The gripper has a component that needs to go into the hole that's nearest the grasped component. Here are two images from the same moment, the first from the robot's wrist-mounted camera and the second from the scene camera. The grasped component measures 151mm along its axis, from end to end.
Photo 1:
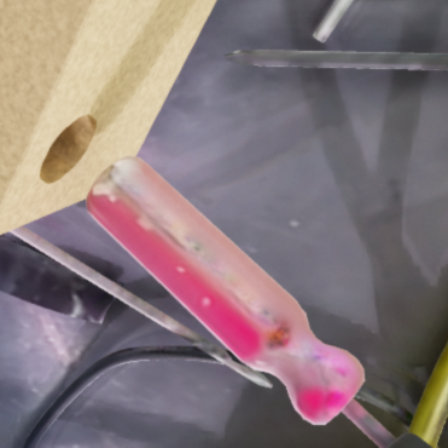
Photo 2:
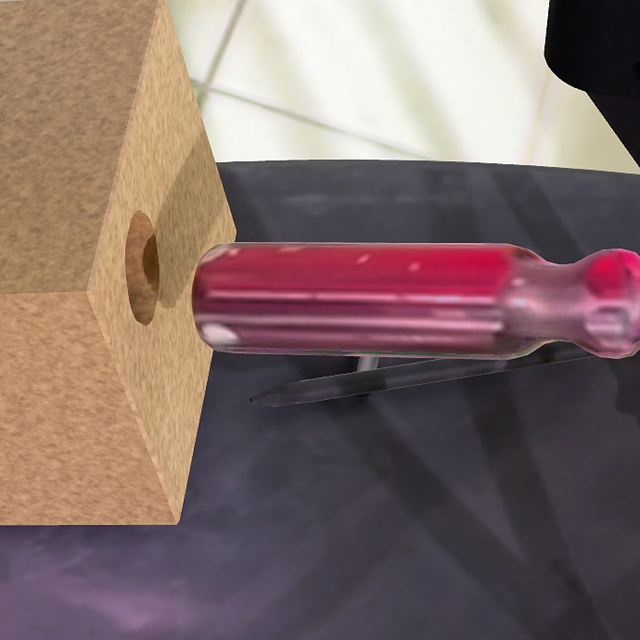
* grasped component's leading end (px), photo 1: [104, 175]
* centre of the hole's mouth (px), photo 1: [68, 149]
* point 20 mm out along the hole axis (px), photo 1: [141, 203]
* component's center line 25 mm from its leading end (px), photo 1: [187, 254]
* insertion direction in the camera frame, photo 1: [-0.77, -0.56, 0.30]
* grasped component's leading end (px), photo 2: [198, 297]
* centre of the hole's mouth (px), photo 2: [142, 268]
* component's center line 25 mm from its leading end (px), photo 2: [356, 299]
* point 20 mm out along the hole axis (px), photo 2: [270, 263]
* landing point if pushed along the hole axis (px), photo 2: [146, 298]
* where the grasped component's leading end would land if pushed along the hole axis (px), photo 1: [75, 154]
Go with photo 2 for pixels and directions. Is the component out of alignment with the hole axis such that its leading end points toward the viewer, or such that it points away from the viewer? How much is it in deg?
5° away
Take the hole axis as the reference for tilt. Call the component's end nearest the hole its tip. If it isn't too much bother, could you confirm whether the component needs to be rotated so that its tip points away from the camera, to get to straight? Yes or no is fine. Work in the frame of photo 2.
No
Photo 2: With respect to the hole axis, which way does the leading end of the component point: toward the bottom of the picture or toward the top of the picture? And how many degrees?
3° up
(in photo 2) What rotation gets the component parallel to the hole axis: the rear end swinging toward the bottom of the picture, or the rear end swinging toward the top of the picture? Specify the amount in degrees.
3° up
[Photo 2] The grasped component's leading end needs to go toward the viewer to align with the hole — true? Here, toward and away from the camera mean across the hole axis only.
yes
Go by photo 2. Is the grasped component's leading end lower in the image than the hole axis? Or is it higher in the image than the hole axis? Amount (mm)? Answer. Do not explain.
4.7 mm lower
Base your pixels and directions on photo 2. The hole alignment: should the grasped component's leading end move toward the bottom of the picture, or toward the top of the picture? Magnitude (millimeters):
4.7 mm up
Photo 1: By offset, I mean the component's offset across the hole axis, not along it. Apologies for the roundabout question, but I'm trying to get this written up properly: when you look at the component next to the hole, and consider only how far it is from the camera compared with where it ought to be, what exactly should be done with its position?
Move it closer to the camera
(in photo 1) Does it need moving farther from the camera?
No.
